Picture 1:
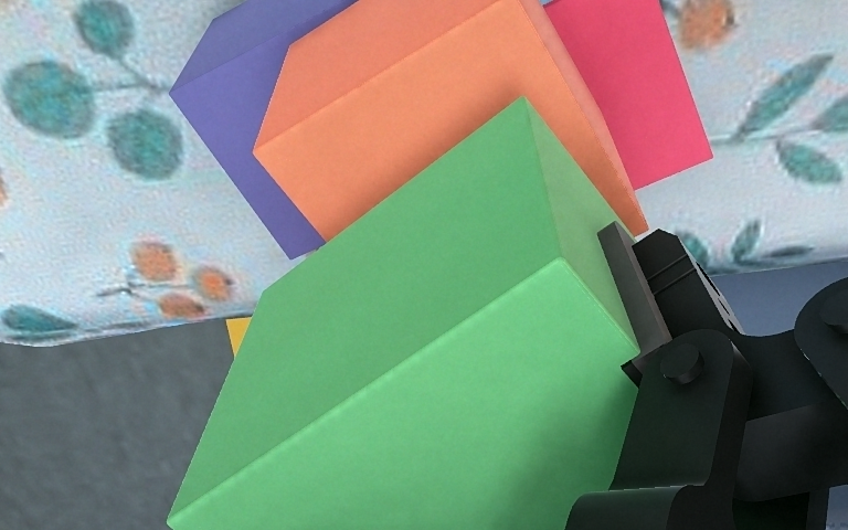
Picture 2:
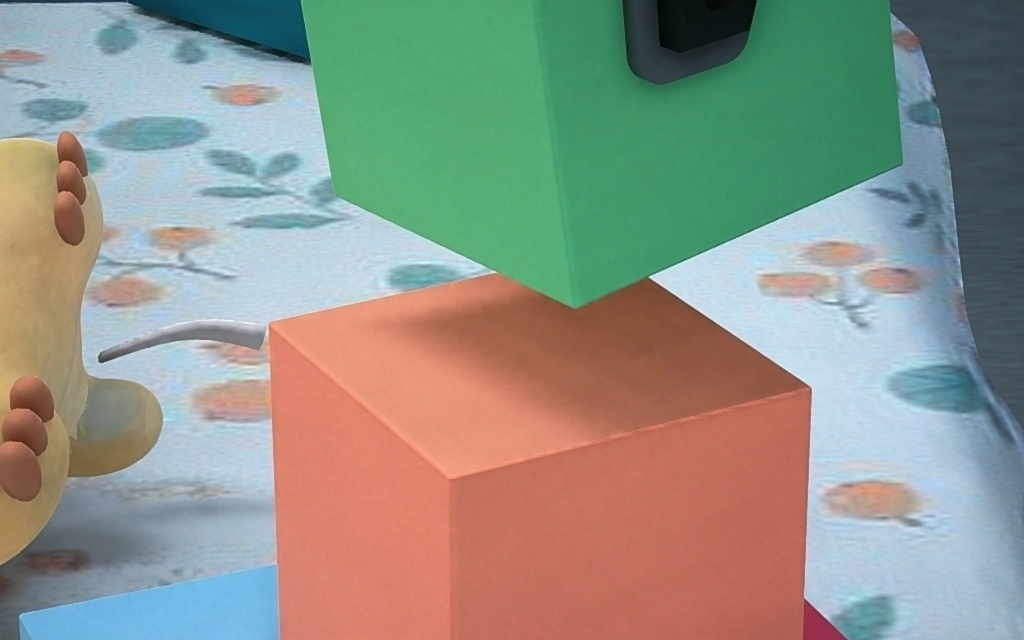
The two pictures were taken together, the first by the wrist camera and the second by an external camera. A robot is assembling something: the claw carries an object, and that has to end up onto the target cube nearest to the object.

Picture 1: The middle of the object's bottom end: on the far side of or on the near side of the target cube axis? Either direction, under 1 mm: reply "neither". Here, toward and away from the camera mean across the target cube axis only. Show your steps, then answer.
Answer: Picture 1: leading end at [486, 313], target cube at [456, 193]
Picture 2: leading end at [613, 181], target cube at [534, 352]
Let g be the gap along the axis, d the offset away from picture 1's camera, and s the offset to the right in picture 1
s ≈ 4.6 mm
In picture 1 it looks 26.9 mm out along the axis: 0.5 g + 0.87 d - 0.02 s = 26.9
In picture 2 it looks 29.4 mm out along the axis: 0.91 g + 0.02 d + 0.42 s = 29.4
Solving: g = 29.9 mm, d = 13.9 mm
=> far side
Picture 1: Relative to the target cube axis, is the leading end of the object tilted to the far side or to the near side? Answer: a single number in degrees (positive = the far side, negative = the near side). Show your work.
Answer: Leading end at [486, 313]
50 mm back along its center line: [495, 464]
If it were straight, that would be at [504, 492]
The difference has a component of 26.5 px to the near side
At about 3.97 px/mm, that's 26.5 / 3.97 = 6.7 mm
Its back end leans asin(6.7 / 50) = 8° that way, so its leading end points to the far side
=> 8
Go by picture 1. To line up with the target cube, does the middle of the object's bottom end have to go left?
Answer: yes
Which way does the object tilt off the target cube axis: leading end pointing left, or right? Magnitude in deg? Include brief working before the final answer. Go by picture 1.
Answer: Leading end at [486, 313]
50 mm back along its center line: [495, 464]
If it were straight, that would be at [504, 492]
The difference has a component of 7.0 px left
At about 5.87 px/mm, that's 7.0 / 5.87 = 1.2 mm
Its back end leans asin(1.2 / 50) = 1° that way, so its leading end points right
=> 1 degree right
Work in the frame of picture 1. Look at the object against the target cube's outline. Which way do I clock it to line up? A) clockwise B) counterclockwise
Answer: A
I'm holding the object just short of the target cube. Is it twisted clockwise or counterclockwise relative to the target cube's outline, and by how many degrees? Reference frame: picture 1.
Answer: Counterclockwise, 7 degrees.
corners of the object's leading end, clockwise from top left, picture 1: [261, 291], [523, 93], [710, 336], [458, 486]
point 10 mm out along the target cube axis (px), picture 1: [458, 214]
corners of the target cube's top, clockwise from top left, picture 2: [264, 319], [607, 245], [816, 387], [448, 477]
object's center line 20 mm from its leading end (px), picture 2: [599, 73]
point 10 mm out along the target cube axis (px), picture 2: [534, 299]
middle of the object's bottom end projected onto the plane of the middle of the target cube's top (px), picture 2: [611, 340]
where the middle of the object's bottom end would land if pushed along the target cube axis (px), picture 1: [479, 239]
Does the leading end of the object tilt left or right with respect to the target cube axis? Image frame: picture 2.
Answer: right
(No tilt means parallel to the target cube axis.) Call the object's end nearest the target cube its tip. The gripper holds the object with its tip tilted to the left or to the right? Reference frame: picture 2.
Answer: The tip is tilted to the right.
